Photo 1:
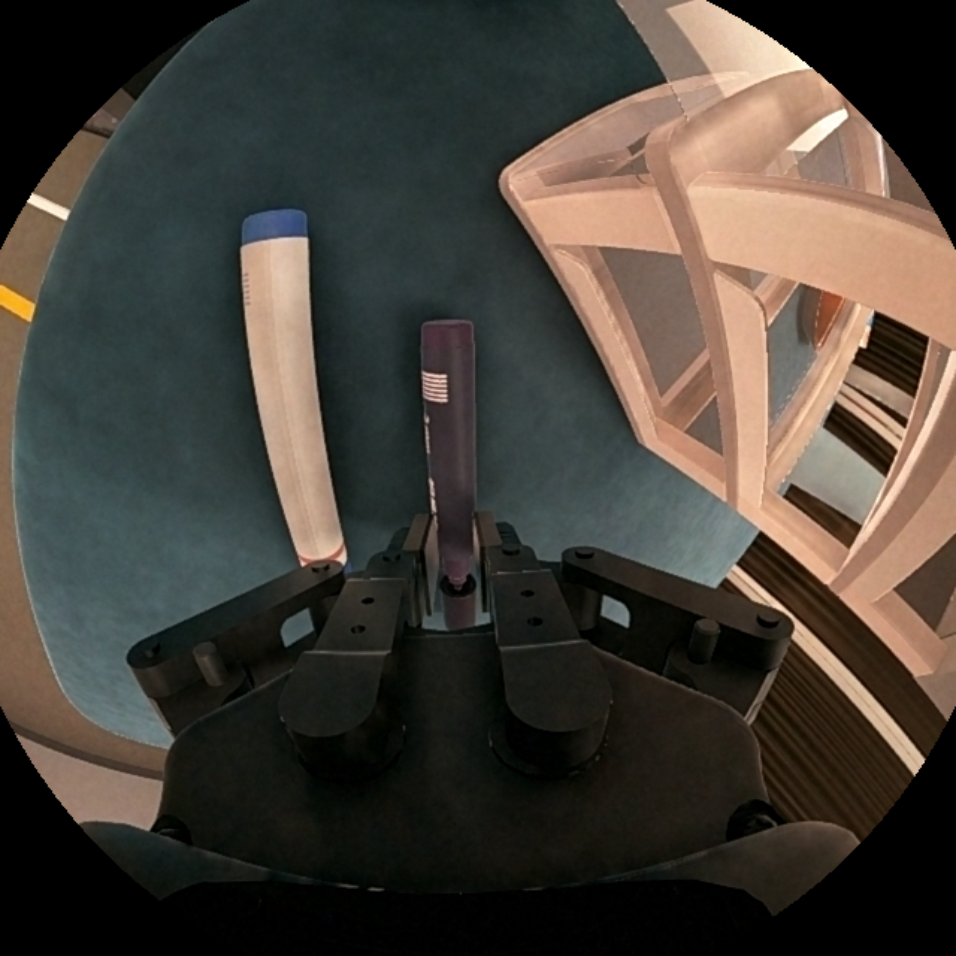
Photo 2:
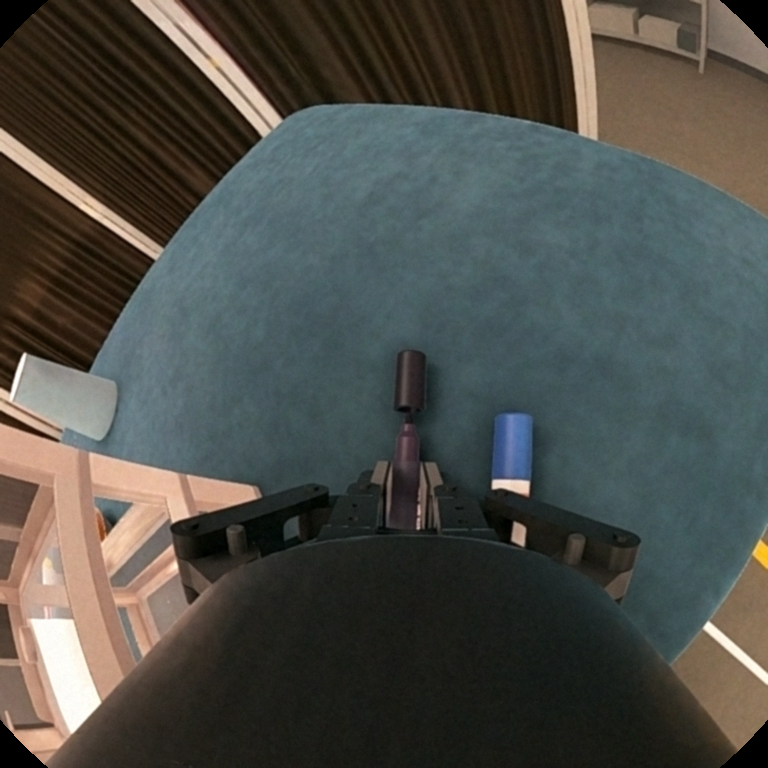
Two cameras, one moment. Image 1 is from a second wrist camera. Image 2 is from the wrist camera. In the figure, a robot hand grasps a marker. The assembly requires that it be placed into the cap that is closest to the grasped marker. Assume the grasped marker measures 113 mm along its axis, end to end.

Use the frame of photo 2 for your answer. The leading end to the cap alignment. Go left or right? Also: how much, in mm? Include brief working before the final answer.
Leading end at (409, 412), cap at (409, 410)
Gap along the axis ≈ 2.8 mm
Pushed straight in, it lands at (409, 407)
Its miss has a component of 0.0 px right
Scale that way ≈ 1.88 px/mm
Offset = 0.0 / 1.88 = 0.0 mm
So: 0.0 mm
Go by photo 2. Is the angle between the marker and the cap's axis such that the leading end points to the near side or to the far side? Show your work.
If it were straight, the marker would be seen about 76° from end-on
It's seen about 79° from end-on
Its back end leans 79 - 76 = 3° to the far side, so its leading end points to the near side
So: Near side
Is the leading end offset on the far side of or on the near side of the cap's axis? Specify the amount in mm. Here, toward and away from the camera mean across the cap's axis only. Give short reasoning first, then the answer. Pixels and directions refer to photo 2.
Photo 2: leading end at (409, 412), cap at (409, 410)
Photo 1: leading end at (458, 589), cap at (458, 583)
Let g be the gap along the axis, d the offset away from photo 2's camera, and s the offset to the right in photo 2
s ≈ 0.0 mm
In photo 2 it looks 1.3 mm out along the axis: 0.97 g + 0.26 d = 1.3
In photo 1 it looks -2.4 mm out along the axis: 0.64 g + 0.77 d = -2.4
Solving: g = 2.8 mm, d = -5.4 mm
So: Near side, 5.4 mm
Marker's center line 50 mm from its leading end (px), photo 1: (453, 497)
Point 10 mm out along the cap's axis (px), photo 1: (457, 569)
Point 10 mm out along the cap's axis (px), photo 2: (408, 428)
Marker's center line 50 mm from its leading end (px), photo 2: (404, 509)
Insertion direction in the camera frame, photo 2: [0.07, -0.94, 0.32]
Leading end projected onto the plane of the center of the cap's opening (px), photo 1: (458, 592)
